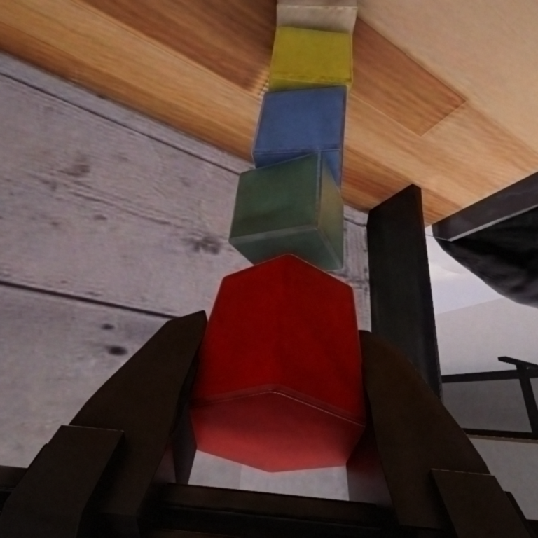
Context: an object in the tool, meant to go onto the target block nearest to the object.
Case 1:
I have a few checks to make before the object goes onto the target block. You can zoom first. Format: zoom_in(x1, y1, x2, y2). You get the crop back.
zoom_in(130, 150, 430, 450)
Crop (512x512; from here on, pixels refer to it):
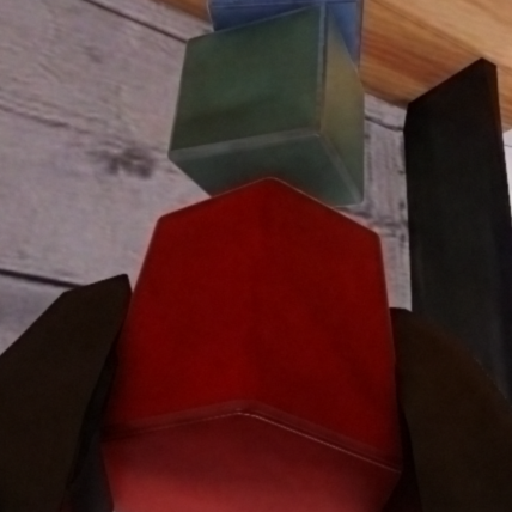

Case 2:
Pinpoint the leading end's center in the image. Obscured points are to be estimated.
(264, 267)

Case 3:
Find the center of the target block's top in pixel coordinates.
(270, 184)

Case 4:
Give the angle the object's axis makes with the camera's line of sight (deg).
47°

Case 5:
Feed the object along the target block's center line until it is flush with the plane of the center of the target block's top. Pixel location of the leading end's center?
(269, 189)

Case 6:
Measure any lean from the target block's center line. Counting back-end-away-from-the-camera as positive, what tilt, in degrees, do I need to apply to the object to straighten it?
24 degrees

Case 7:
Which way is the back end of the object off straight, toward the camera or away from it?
Toward the camera, by 24°.

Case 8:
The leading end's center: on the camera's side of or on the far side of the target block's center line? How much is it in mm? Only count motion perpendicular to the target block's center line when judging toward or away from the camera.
Far side, 1.7 mm

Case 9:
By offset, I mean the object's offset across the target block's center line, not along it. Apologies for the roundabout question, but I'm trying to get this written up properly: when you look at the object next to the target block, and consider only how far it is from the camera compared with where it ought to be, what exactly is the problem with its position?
It's too far from the camera
